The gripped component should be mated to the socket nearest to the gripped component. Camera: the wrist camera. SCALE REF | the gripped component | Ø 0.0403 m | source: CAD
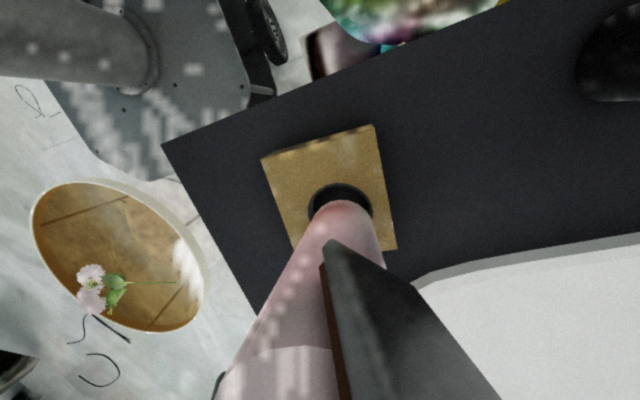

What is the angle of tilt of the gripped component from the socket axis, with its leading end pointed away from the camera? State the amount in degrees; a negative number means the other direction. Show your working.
Leading end at [341, 230]
50 mm back along its center line: [337, 267]
If it were straight, that would be at [335, 285]
The difference has a component of 16.5 px closer to the camera
At about 1.76 px/mm, that's 16.5 / 1.76 = 9.4 mm
Its tail end leans asin(9.4 / 50) = 11° that way, so its leading end points farther from the camera
So: 11
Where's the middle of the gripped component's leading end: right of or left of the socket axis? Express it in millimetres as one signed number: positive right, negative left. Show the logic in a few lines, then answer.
Leading end at [341, 230], socket at [339, 213]
Gap along the axis ≈ 9.5 mm
Pushed straight in, it lands at [342, 223]
Its miss has a component of 4.4 px right
Scale that way ≈ 1.46 px/mm
Offset = 4.4 / 1.46 = 3.0 mm
So: 3.0
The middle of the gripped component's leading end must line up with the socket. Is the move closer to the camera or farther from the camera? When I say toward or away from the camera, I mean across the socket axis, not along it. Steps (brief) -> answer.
Leading end at [341, 230], socket at [339, 213]
Gap along the axis ≈ 9.5 mm
Pushed straight in, it lands at [342, 223]
Its miss has a component of 8.7 px farther from the camera
Scale that way ≈ 1.29 px/mm
Offset = 8.7 / 1.29 = 6.7 mm
So: Closer
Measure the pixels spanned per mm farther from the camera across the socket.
1.3
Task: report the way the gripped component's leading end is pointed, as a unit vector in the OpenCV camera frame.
[0.13, -0.20, 0.97]
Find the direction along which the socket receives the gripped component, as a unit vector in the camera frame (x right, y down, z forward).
[0.15, -0.38, 0.91]
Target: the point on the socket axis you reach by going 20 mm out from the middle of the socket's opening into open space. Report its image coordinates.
[337, 228]
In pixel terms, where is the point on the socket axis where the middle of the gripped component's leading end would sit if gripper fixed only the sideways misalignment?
[338, 220]
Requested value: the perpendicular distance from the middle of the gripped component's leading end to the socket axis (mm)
7.4 mm
